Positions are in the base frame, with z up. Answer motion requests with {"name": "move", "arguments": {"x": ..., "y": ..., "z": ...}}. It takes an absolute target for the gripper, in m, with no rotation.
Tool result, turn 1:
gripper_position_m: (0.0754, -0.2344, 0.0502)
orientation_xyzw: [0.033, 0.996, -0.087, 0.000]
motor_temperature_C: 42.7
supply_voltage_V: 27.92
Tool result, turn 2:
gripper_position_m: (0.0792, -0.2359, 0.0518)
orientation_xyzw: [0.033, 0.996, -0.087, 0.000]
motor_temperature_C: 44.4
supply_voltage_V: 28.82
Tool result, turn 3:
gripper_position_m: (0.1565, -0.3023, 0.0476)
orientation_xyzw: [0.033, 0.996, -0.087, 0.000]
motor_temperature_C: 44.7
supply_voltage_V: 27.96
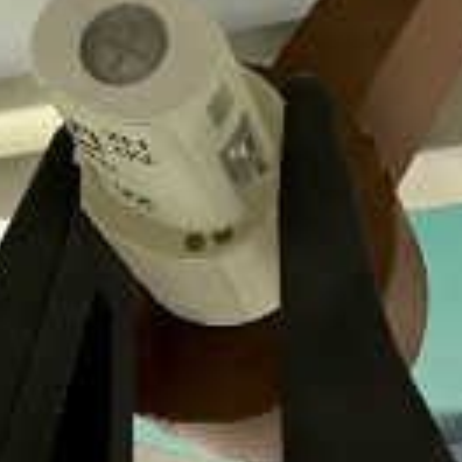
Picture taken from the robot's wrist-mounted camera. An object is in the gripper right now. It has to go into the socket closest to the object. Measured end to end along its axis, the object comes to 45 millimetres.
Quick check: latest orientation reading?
[0.033, 0.996, -0.087, 0.000]
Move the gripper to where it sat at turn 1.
{"name": "move", "arguments": {"x": 0.0754, "y": -0.2344, "z": 0.0502}}
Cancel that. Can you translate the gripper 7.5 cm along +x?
{"name": "move", "arguments": {"x": 0.2315, "y": -0.3023, "z": 0.0476}}
